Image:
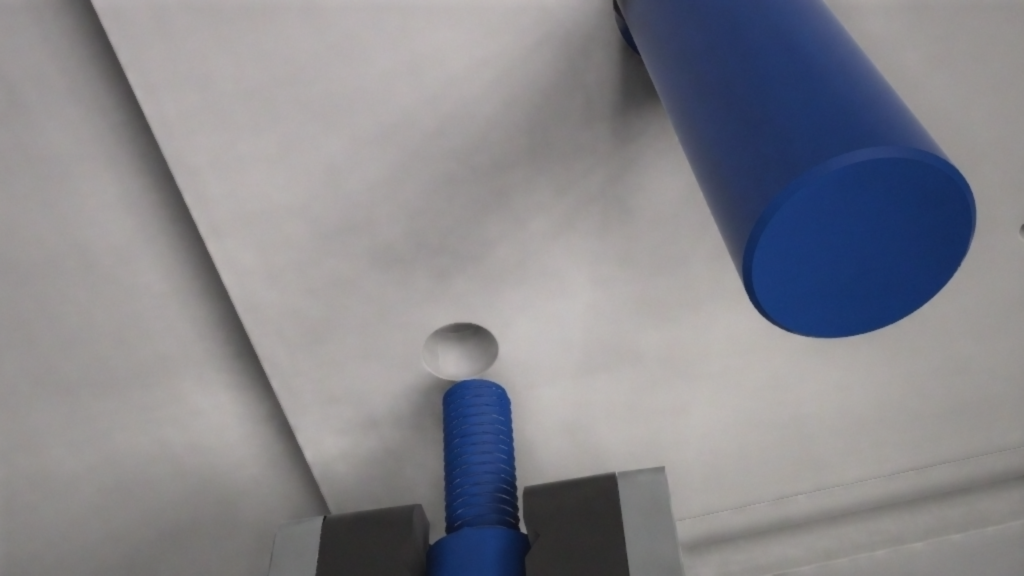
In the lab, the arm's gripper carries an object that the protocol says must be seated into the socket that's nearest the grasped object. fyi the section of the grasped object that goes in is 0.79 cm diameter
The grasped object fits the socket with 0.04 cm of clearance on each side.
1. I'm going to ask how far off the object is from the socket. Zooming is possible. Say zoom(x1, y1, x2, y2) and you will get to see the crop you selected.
zoom(270, 140, 690, 560)
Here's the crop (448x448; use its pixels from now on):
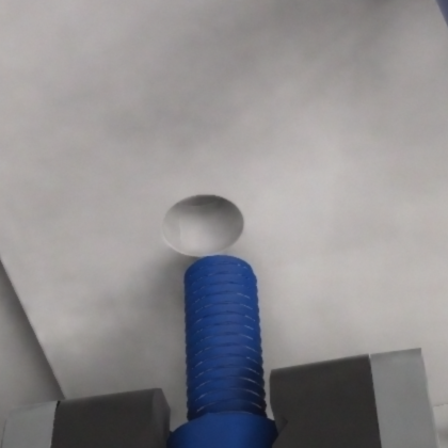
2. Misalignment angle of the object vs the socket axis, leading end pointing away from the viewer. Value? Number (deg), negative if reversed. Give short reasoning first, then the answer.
Leading end at [220, 277]
10 mm back along its center line: [224, 355]
If it were straight, that would be at [228, 345]
The difference has a component of 10.9 px away from the viewer
At about 6.65 px/mm, that's 10.9 / 6.65 = 1.6 mm
Its rear end leans asin(1.6 / 10) = 9° that way, so its leading end points toward the viewer
Final answer: -9
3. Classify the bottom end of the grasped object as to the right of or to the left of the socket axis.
Right
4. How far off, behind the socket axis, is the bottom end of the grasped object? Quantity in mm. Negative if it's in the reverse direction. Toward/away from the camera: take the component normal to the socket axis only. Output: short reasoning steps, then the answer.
Leading end at [220, 277], socket at [202, 227]
Gap along the axis ≈ 4.6 mm
Pushed straight in, it lands at [216, 248]
Its miss has a component of 22.6 px away from the viewer
Scale that way ≈ 6.7 px/mm
Offset = 22.6 / 6.7 = 3.4 mm
Final answer: 3.4
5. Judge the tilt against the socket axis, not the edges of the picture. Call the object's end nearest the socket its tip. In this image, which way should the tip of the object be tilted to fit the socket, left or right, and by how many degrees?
Left, 3 degrees
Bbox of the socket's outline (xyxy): [162, 196, 242, 256]
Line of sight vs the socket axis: 42 degrees
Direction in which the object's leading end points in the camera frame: [-0.06, -0.74, 0.67]
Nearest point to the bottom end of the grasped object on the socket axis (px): [206, 255]
